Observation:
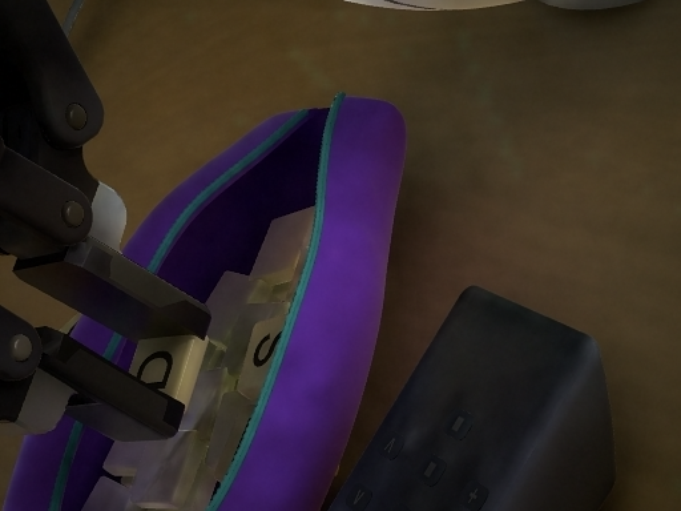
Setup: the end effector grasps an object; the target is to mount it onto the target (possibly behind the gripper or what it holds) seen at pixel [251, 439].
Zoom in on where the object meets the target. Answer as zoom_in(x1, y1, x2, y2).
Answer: zoom_in(30, 191, 350, 511)
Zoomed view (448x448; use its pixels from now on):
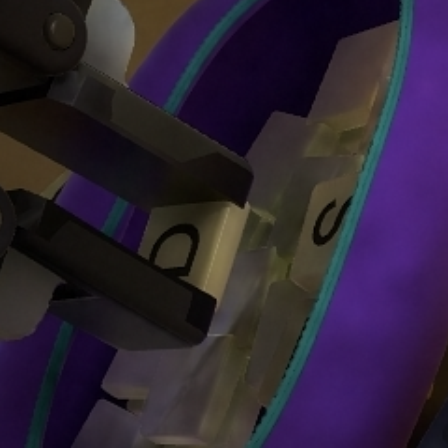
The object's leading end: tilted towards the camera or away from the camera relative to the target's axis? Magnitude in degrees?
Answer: away, 4 degrees
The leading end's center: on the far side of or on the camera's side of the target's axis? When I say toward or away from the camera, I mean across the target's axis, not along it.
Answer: camera's side
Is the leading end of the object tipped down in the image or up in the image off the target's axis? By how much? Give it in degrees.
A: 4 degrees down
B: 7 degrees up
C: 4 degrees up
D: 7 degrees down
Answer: C
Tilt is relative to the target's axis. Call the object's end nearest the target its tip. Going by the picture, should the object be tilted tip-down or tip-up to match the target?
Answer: tip-down
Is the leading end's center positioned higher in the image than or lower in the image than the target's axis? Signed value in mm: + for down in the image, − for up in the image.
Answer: -0.9
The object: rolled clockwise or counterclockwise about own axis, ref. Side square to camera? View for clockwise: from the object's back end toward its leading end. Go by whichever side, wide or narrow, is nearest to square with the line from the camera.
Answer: counterclockwise
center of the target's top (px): (310, 347)
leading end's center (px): (196, 263)
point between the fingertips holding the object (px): (190, 262)
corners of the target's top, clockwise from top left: (294, 296), (370, 292), (327, 402), (251, 402)
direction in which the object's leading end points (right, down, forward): [0.66, 0.46, 0.60]
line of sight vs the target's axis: 56 degrees
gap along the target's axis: 26.6 mm
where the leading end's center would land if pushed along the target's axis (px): (317, 345)
